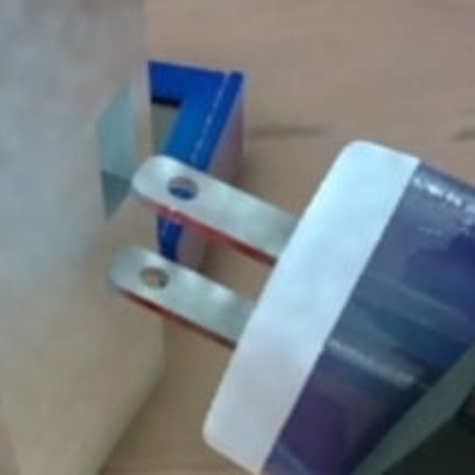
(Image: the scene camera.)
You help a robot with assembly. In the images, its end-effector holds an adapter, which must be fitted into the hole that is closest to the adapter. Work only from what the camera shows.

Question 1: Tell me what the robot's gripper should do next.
Swing the adapter's tail end 5° toward the top of the picture and 11° nearer to the camera, pivoting on its leading end. Turn it 10° anticlockwise, as seen from its tail end. Move the adapter 6 mm toward the top of the picture and 2 mm further from the camera. Then slide it straight in.
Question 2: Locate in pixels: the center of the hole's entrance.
[117, 154]
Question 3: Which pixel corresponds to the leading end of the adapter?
[125, 219]
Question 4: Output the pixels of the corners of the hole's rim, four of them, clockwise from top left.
[129, 78], [137, 182], [105, 225], [94, 123]
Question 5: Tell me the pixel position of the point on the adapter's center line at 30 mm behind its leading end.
[398, 350]
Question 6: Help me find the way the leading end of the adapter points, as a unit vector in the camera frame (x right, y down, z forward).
[-0.88, -0.45, 0.16]
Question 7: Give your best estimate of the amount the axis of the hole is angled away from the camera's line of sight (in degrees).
67°
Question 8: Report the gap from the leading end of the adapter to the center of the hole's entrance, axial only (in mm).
4 mm
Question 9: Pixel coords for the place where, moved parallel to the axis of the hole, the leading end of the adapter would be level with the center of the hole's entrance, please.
[88, 206]
